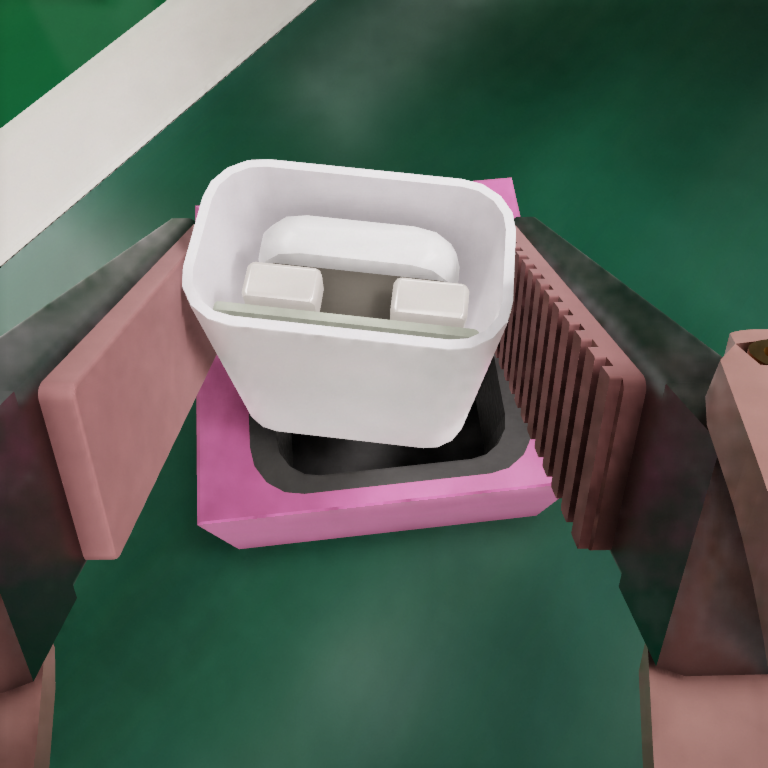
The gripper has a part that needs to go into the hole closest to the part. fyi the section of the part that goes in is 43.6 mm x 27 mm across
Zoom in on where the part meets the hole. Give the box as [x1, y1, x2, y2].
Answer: [120, 110, 590, 580]
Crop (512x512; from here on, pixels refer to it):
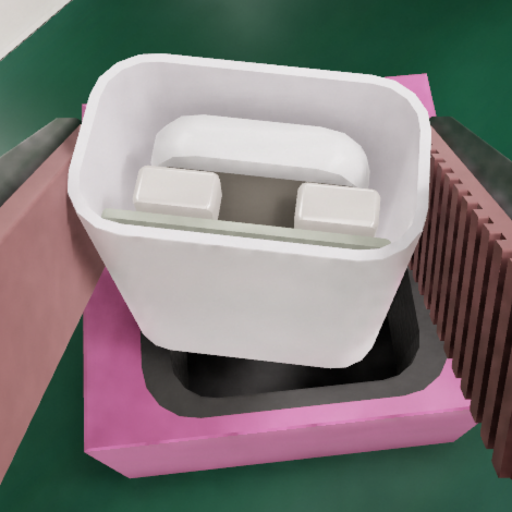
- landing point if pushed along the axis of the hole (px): (260, 297)
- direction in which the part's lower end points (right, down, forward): [-0.02, 0.39, 0.92]
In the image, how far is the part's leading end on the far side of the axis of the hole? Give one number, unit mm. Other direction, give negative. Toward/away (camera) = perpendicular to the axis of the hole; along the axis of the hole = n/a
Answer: +3.2
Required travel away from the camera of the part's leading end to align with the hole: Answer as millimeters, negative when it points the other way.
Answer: -3.2
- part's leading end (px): (260, 294)
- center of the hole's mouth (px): (291, 312)
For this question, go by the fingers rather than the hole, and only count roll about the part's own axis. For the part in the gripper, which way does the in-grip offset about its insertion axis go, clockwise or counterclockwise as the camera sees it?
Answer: clockwise
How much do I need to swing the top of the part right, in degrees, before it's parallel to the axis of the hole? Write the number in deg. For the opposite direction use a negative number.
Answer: -1
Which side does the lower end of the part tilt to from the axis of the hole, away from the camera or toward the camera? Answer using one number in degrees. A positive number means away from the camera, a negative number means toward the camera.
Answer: -2
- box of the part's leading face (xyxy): [142, 224, 377, 370]
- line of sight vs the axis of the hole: 20°
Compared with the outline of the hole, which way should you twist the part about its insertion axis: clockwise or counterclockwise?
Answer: Twist it counterclockwise.
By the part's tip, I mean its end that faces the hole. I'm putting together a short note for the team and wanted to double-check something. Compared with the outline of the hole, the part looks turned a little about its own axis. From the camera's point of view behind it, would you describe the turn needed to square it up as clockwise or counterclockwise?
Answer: Counterclockwise
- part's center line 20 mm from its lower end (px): (258, 244)
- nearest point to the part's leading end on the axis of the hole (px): (291, 309)
